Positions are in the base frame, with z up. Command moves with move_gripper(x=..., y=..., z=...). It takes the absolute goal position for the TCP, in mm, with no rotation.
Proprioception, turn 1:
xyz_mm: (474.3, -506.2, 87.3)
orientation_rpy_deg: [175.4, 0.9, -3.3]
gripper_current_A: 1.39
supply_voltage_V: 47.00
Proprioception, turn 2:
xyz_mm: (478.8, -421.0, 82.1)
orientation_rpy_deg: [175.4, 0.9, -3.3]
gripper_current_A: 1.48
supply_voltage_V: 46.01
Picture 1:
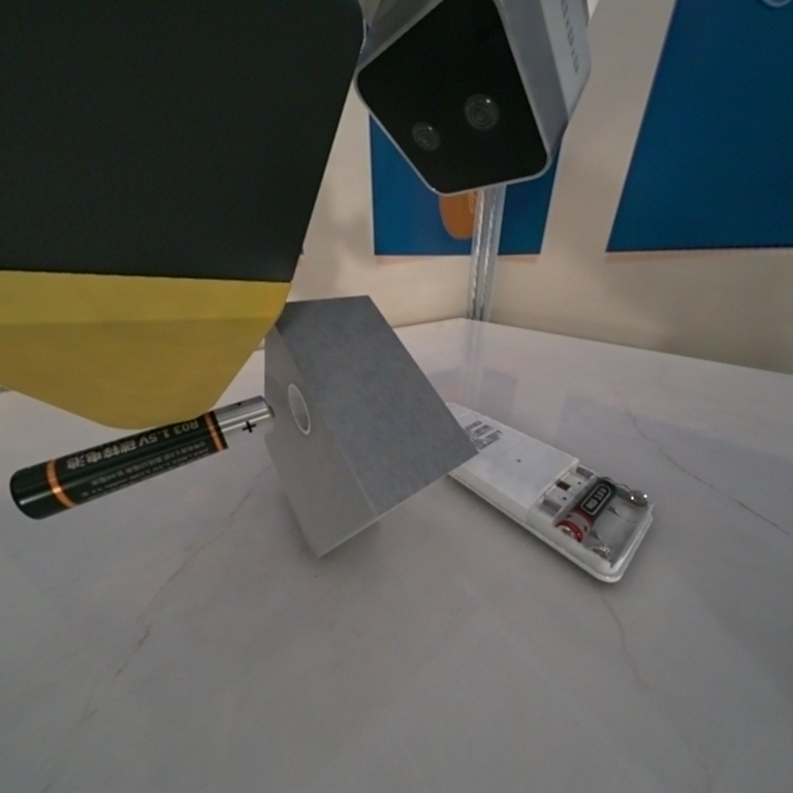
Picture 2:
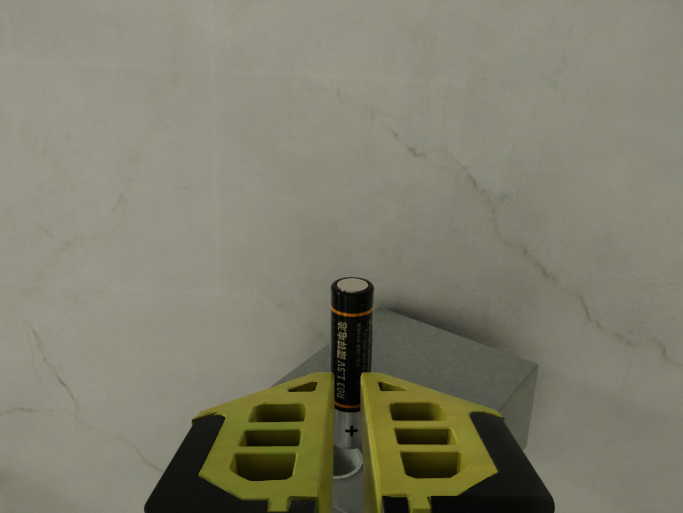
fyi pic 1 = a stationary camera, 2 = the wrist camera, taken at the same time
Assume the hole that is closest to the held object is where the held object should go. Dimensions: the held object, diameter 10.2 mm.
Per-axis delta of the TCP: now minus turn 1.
(4.5, 85.2, -5.2)
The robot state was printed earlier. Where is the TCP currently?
(478.8, -421.0, 82.1)
